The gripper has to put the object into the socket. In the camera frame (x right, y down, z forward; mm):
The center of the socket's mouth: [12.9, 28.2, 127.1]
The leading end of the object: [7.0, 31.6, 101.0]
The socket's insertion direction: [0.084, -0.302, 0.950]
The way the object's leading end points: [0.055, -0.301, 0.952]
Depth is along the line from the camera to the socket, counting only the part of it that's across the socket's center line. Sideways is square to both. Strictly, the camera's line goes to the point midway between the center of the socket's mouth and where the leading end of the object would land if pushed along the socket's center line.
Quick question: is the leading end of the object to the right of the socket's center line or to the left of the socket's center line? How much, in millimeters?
Left, 3.6 mm
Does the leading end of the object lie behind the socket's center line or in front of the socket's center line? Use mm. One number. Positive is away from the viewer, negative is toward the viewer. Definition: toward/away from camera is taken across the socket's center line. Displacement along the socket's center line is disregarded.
-4.7
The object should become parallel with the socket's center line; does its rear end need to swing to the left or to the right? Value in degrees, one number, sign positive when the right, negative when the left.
-2
